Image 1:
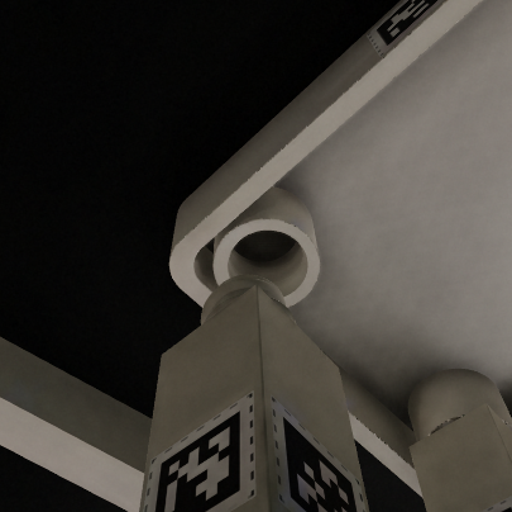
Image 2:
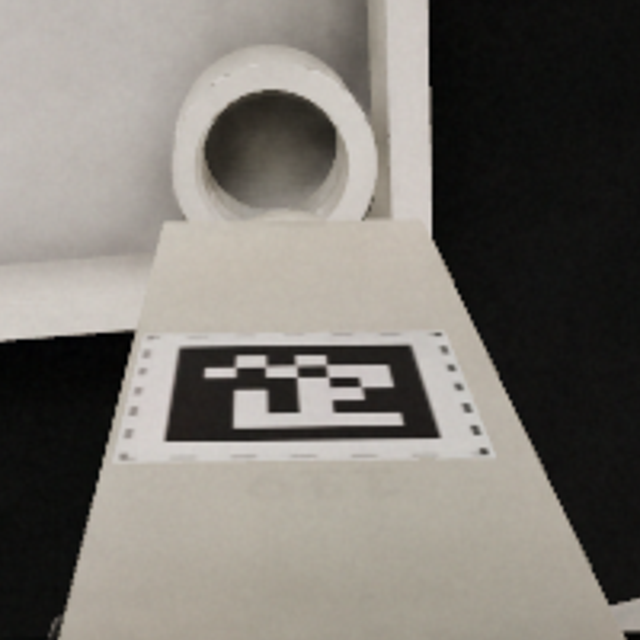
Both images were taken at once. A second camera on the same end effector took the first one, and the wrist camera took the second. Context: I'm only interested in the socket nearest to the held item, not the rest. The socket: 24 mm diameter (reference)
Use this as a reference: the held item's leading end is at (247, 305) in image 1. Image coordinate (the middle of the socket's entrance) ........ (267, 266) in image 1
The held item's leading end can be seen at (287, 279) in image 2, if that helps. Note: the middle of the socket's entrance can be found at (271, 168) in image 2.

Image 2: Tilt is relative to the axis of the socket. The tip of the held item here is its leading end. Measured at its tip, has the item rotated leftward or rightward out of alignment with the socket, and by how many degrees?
Rightward, 1.5°
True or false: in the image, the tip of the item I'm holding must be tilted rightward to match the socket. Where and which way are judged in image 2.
False
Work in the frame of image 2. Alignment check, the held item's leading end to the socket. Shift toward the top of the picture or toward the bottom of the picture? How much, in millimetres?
8.9 mm up
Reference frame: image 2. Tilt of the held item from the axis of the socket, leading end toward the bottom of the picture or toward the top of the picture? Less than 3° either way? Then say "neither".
neither
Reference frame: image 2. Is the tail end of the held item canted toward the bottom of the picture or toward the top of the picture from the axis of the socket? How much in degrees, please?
0.9° down
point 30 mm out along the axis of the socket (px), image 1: (270, 320)
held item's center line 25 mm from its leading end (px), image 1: (249, 359)
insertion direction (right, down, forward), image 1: [0.10, -0.42, 0.90]
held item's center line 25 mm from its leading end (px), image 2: (292, 340)
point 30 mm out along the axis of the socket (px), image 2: (280, 211)
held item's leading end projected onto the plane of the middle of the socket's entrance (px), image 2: (277, 223)
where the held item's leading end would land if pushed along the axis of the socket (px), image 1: (246, 248)
